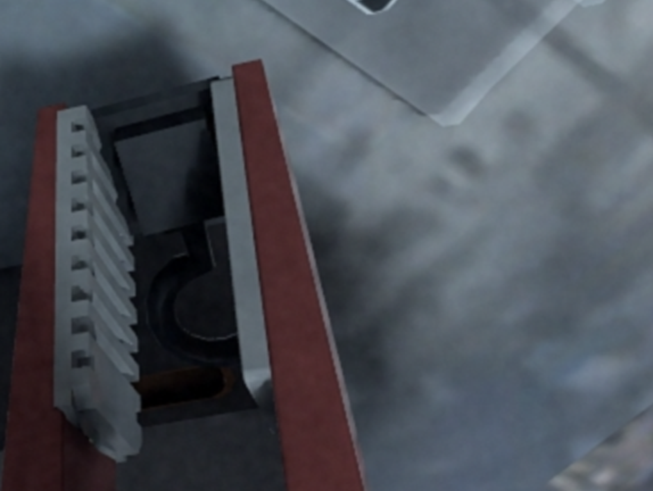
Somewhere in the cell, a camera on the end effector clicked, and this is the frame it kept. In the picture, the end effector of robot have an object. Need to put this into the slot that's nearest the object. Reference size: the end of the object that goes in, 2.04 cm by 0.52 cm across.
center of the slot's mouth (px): [158, 390]

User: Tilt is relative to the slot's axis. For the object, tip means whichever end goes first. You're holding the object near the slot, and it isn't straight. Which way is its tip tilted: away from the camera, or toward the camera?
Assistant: toward

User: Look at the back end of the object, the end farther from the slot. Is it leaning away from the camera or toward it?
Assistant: Away

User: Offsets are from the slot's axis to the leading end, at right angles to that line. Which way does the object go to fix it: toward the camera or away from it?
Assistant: Away from the camera, 8 mm.

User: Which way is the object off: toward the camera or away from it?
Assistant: Toward the camera, 8 mm.
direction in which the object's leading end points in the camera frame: [0.27, 0.89, 0.36]

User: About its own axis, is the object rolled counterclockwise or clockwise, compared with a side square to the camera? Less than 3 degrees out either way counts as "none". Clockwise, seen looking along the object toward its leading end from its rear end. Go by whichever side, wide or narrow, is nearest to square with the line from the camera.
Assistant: clockwise
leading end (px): [231, 364]
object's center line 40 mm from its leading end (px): [160, 122]

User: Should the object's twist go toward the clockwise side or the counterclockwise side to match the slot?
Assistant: clockwise

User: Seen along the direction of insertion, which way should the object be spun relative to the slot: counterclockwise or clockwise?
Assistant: It should be spun clockwise.
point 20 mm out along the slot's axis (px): [121, 293]
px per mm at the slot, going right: 6.3

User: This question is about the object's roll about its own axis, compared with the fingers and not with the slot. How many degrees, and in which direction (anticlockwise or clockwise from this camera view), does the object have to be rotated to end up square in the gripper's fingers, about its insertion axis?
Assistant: 7°, clockwise

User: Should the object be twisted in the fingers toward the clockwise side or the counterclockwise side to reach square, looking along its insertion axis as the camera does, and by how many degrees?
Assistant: the clockwise side, 7 degrees
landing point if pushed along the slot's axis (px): [242, 397]

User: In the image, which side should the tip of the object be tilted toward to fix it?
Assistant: Right

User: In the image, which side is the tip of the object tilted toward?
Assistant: Left
